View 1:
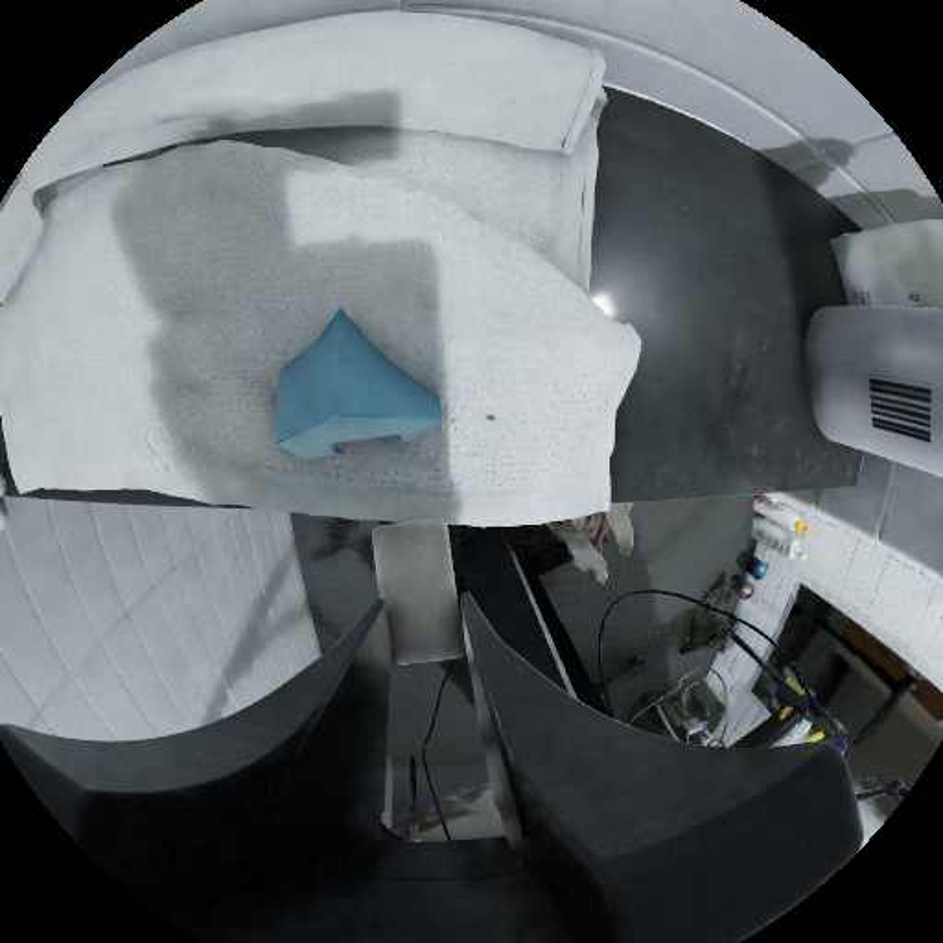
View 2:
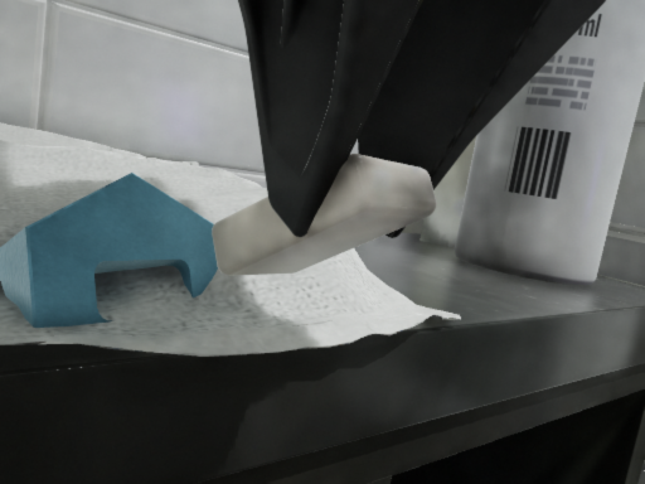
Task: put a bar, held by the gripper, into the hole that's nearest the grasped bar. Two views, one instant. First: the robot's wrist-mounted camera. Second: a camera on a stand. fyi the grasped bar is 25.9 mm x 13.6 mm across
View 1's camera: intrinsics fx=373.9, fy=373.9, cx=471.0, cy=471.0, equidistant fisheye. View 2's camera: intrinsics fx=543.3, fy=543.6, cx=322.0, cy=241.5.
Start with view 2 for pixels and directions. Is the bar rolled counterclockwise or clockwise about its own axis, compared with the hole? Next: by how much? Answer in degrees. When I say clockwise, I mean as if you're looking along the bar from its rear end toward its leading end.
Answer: 1° clockwise

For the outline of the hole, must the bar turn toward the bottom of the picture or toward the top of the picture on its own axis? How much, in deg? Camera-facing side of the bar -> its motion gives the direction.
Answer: 1° down

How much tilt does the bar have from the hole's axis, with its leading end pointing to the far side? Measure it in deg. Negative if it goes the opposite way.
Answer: -2

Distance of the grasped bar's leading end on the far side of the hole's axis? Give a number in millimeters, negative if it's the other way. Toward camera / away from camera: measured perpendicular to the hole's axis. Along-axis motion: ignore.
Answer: 13.8

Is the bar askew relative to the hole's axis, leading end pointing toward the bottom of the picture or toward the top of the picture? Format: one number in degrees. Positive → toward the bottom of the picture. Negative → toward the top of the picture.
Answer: 2

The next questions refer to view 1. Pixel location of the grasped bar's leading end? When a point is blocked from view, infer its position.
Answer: (409, 523)

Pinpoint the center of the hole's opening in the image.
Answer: (366, 444)

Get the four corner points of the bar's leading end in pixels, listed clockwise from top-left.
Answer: (370, 525), (444, 516), (444, 520), (378, 528)

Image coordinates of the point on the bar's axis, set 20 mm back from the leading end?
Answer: (417, 580)

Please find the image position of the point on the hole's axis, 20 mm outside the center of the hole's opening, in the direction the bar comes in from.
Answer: (370, 498)

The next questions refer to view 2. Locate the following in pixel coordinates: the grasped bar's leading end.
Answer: (251, 250)

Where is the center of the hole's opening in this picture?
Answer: (146, 288)

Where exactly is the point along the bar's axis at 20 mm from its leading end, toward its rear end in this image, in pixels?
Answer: (304, 226)

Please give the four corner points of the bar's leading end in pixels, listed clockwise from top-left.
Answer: (206, 225), (283, 229), (291, 274), (214, 276)

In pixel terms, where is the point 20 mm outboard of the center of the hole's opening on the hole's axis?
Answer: (184, 272)

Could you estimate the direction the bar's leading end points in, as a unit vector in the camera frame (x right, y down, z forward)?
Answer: [-0.69, 0.29, 0.66]

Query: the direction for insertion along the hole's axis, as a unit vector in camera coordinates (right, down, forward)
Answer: [-0.69, 0.24, 0.68]

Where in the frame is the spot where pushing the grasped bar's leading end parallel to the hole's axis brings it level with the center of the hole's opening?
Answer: (188, 275)

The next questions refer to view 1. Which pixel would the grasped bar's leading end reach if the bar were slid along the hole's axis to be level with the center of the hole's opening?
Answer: (400, 438)
